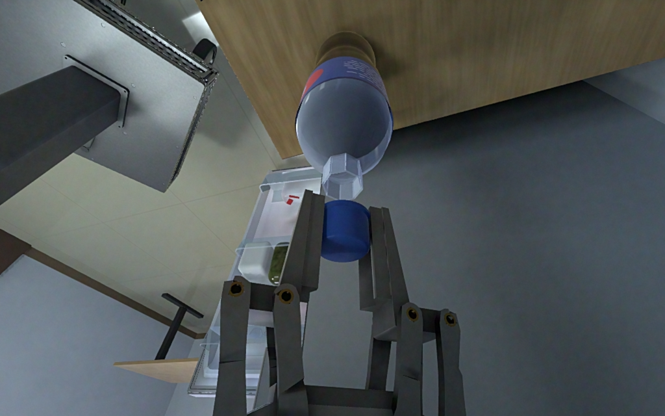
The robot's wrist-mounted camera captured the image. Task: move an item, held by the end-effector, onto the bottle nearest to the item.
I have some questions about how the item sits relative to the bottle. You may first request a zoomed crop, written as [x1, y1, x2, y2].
[250, 160, 390, 300]
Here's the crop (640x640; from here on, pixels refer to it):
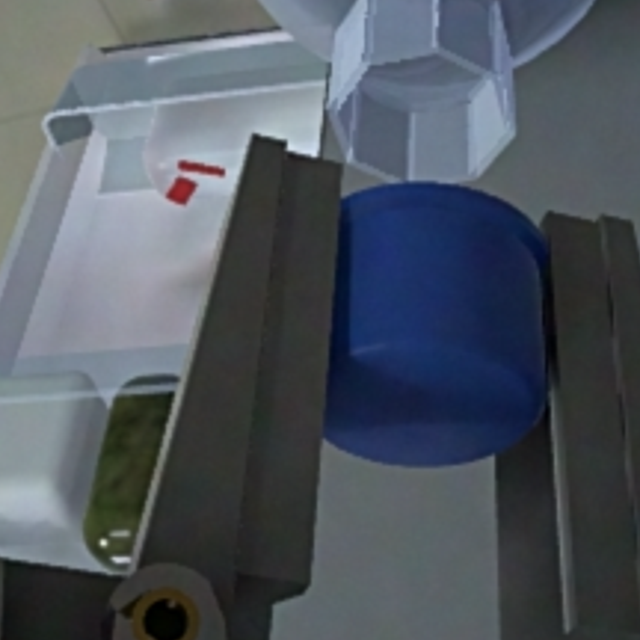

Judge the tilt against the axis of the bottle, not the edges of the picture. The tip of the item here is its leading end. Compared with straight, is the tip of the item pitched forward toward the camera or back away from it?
The tip is pitched forward toward the camera.

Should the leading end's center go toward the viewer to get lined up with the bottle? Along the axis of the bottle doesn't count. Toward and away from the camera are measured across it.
yes

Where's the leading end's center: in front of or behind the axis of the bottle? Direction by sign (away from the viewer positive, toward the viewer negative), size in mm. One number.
4

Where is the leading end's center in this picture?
(421, 264)

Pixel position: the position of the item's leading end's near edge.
(423, 181)

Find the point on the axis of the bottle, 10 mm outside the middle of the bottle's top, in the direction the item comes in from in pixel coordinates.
(421, 168)

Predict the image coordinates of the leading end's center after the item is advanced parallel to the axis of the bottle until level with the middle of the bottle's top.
(424, 142)

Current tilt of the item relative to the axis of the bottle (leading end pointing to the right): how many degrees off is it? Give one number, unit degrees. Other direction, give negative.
-0.1

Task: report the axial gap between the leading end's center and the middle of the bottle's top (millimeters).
25 mm

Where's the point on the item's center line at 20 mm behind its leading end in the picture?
(419, 394)
